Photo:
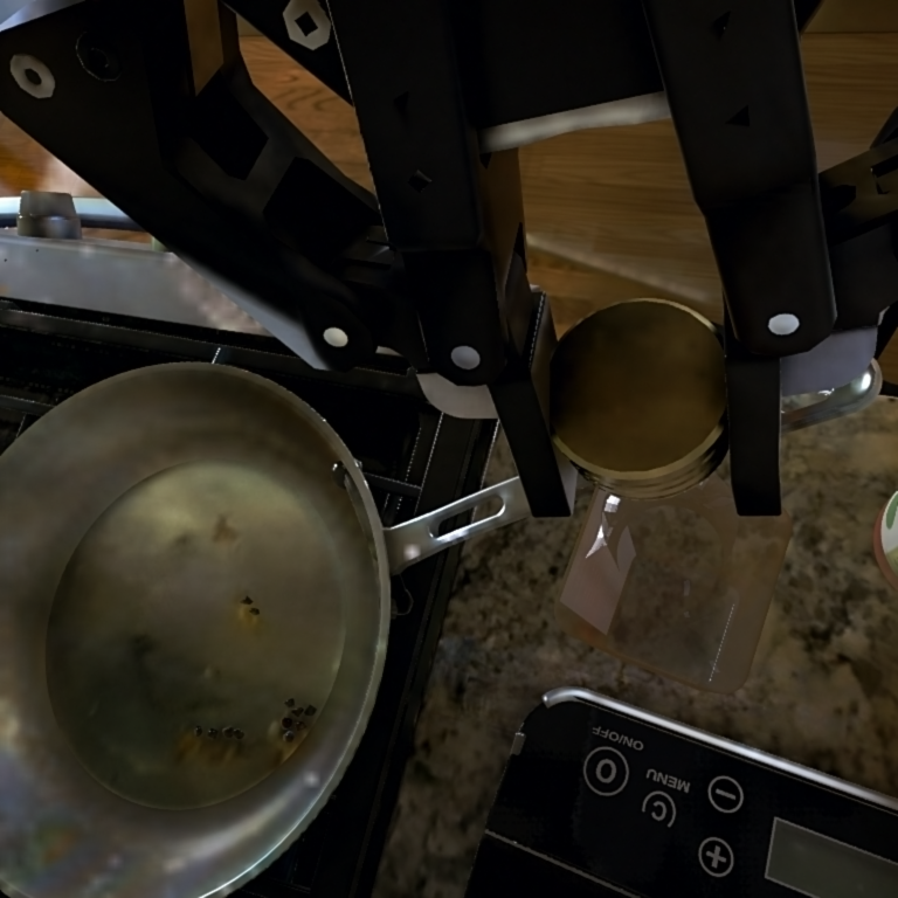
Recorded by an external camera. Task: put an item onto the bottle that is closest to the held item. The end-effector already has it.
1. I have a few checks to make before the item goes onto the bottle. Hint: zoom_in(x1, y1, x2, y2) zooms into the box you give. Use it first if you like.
zoom_in(380, 260, 860, 740)
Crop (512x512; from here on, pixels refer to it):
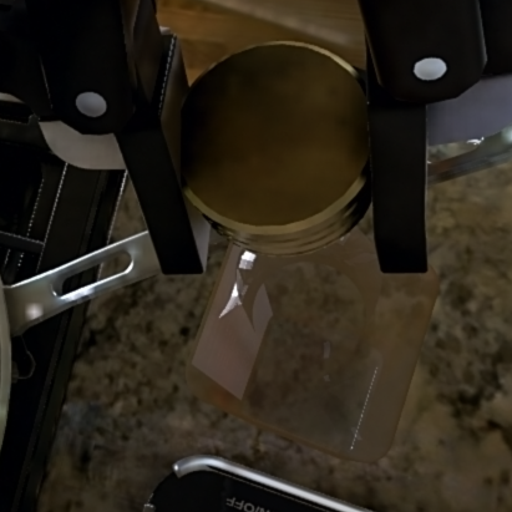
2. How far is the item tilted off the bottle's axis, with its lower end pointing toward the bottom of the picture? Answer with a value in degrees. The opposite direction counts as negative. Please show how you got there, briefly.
Lower end at (282, 167)
10 mm back along its center line: (275, 147)
If it were straight, that would be at (280, 146)
The difference has a component of 0.5 px toward the bottom of the picture
At about 5.99 px/mm, that's 0.5 / 5.99 = 0.1 mm
Its upper end leans asin(0.1 / 10) = 1° that way, so its lower end points toward the top of the picture
So: -1
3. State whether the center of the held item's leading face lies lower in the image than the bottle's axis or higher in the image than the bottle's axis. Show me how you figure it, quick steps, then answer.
Lower end at (282, 167), bottle at (306, 276)
Gap along the axis ≈ 13.4 mm
Pushed straight on, it lands at (285, 190)
Its miss has a component of 86.5 px toward the top of the picture
Scale that way ≈ 5.4 px/mm
Offset = 86.5 / 5.4 = 16.0 mm
So: Higher
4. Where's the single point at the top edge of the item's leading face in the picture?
(275, 82)
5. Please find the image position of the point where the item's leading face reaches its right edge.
(380, 155)
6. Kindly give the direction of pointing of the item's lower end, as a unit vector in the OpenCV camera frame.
[0.35, 0.27, 0.90]
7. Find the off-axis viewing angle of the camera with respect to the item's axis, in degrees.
19°
